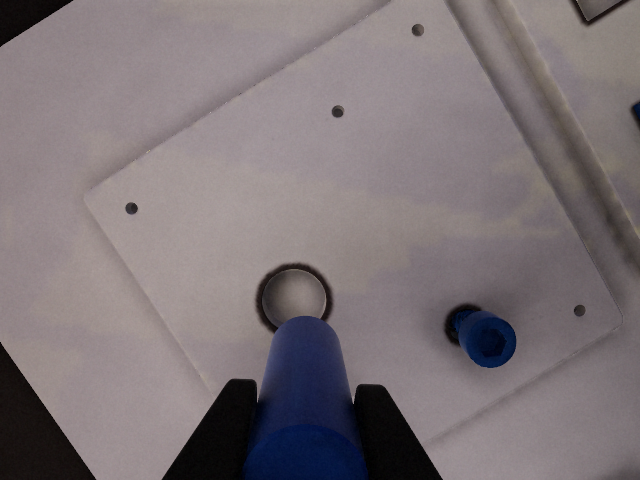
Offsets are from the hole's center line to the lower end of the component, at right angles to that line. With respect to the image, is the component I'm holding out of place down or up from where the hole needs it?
down

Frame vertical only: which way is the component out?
Toward the bottom

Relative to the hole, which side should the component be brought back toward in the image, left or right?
Left

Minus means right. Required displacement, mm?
3.3 mm

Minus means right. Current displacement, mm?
-3.3 mm
